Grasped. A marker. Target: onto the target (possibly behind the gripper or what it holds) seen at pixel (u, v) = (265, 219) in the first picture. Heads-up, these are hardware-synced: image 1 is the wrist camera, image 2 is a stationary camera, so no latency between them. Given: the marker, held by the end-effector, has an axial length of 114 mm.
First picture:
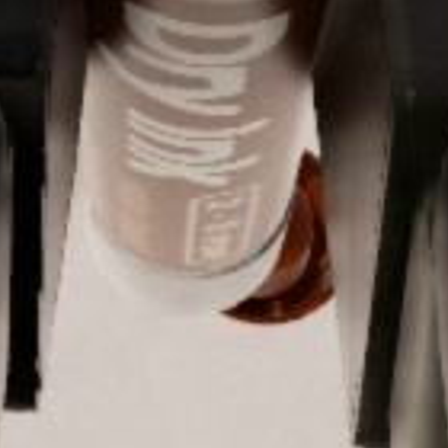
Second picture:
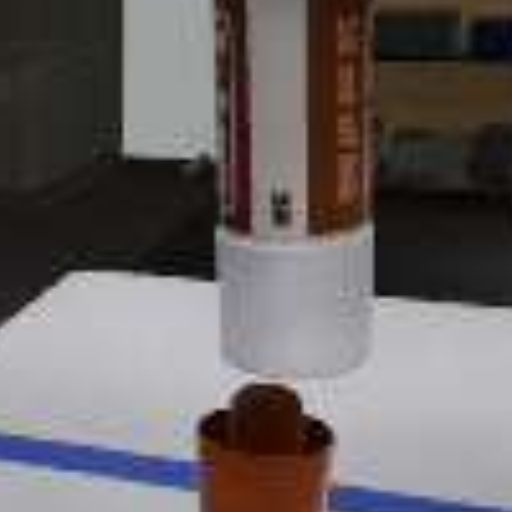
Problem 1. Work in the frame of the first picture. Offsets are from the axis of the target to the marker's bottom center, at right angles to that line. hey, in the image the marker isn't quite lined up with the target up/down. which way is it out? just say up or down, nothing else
down
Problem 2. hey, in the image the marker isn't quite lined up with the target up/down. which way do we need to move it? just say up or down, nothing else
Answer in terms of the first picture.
up
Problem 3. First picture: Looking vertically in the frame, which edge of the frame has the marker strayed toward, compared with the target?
The bottom edge
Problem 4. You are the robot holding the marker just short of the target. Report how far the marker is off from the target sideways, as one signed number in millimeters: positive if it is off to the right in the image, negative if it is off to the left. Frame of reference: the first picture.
-8 mm
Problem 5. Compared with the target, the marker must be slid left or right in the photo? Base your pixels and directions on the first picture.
Right
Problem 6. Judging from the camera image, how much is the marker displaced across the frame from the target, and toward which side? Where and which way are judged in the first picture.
8 mm toward the left
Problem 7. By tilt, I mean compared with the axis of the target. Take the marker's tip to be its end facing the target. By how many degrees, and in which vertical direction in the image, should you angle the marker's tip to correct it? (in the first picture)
4.4° up
